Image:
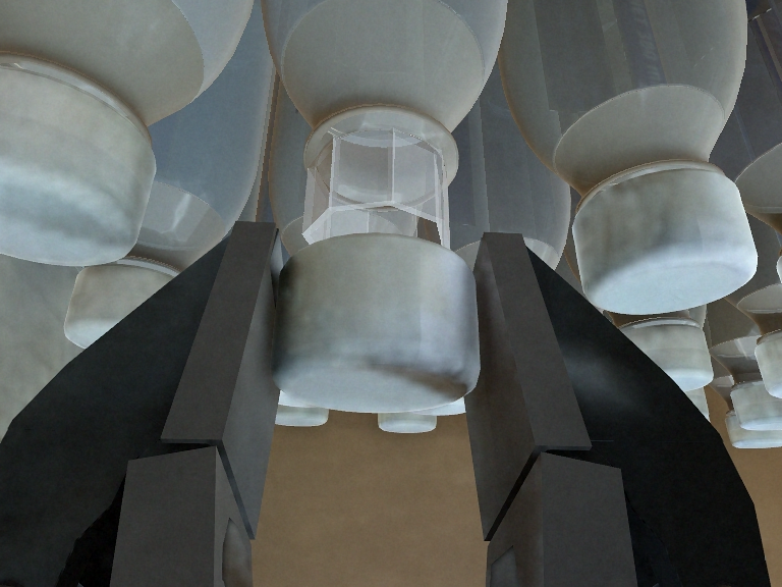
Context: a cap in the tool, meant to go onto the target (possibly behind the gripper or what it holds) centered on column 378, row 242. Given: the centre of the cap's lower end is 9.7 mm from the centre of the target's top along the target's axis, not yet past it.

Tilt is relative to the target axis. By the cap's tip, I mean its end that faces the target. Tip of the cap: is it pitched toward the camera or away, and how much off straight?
Away, 3°
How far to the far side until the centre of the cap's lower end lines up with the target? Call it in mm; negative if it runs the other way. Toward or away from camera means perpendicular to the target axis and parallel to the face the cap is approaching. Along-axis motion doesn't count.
2.8
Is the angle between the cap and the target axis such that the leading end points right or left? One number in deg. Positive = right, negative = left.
0
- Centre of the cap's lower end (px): (377, 284)
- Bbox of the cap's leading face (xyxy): [279, 231, 475, 322]
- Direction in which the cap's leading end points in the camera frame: [0.01, -0.90, 0.44]
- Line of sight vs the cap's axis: 63°
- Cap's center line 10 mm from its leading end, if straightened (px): (376, 341)
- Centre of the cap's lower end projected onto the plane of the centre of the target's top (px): (378, 234)
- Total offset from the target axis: 2.8 mm
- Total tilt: 3°
